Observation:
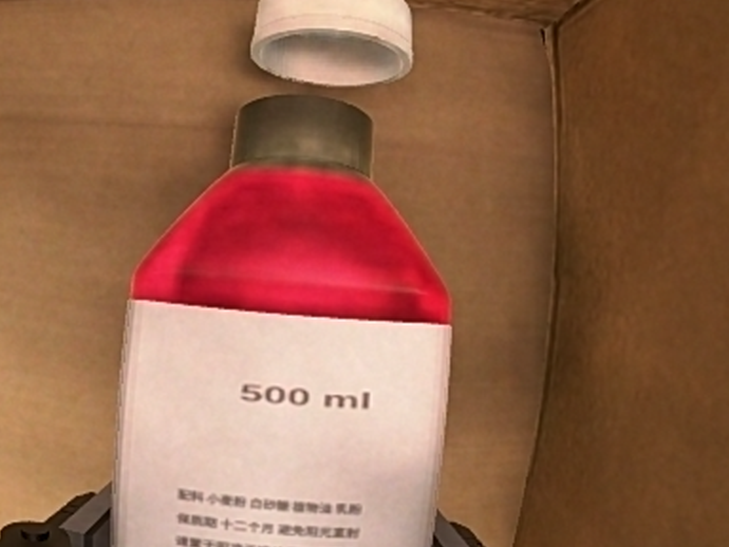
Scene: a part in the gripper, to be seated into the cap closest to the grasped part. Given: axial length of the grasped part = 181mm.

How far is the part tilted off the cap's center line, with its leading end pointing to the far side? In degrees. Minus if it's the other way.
10
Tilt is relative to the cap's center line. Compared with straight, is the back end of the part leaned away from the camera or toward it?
Toward the camera
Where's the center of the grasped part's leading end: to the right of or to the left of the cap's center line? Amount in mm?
Left, 5.4 mm
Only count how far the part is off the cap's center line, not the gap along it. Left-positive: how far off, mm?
5.4 mm
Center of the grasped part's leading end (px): (304, 125)
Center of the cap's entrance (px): (331, 61)
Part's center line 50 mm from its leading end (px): (288, 326)
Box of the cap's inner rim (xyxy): [261, 32, 403, 85]
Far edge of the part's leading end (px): (304, 150)
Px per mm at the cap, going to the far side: 1.4
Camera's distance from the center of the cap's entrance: 13.8 cm
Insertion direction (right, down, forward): [0.09, -0.99, 0.10]
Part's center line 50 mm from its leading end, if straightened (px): (287, 324)
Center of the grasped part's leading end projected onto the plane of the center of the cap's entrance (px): (310, 61)
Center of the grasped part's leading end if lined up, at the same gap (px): (326, 126)
